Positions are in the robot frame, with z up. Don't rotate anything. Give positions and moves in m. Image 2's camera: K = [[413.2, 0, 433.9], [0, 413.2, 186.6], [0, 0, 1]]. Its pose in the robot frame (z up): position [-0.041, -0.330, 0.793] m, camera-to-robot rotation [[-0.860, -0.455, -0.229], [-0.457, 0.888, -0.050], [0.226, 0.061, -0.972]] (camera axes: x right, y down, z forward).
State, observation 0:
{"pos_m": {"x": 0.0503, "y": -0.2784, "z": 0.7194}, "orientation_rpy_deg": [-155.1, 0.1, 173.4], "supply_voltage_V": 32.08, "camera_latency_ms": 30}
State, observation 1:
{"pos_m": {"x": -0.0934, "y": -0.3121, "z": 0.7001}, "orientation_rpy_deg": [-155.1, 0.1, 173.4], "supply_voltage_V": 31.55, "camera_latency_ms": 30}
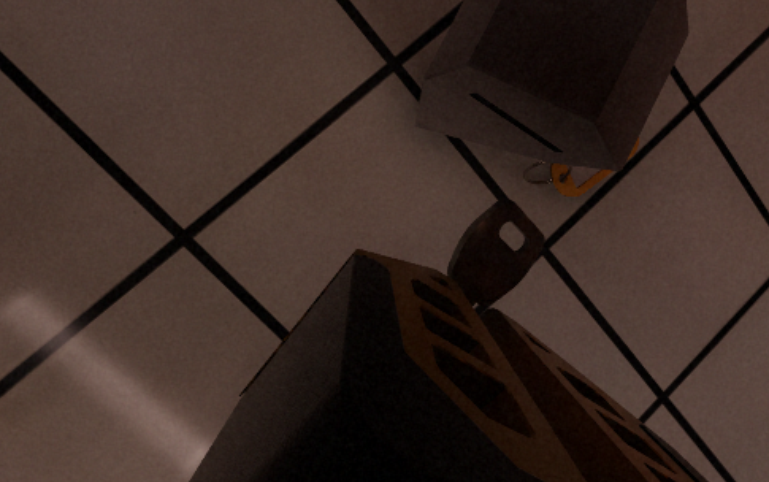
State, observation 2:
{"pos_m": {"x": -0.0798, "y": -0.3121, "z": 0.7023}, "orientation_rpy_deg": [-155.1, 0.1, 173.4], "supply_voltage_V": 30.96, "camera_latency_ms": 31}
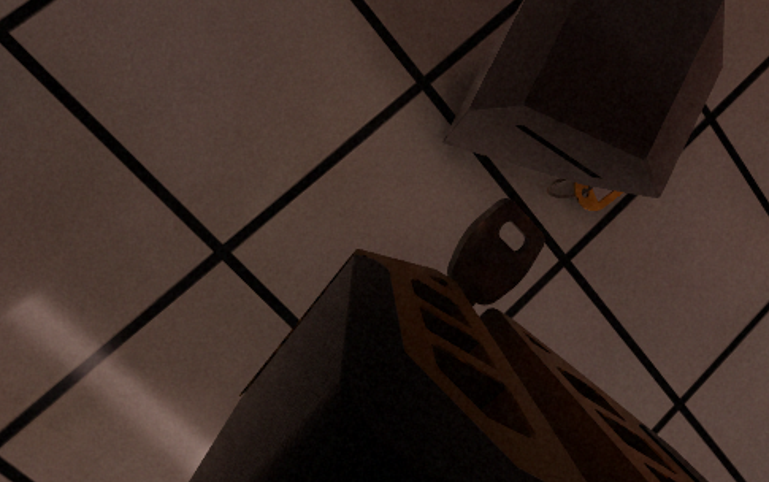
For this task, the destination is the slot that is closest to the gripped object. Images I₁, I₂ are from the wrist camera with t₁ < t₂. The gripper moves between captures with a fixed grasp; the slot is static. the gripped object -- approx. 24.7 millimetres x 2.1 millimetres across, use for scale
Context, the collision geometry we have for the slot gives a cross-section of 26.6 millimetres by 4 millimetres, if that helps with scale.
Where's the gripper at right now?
{"x": -0.0798, "y": -0.3121, "z": 0.7023}
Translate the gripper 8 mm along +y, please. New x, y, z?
{"x": -0.0798, "y": -0.3041, "z": 0.7023}
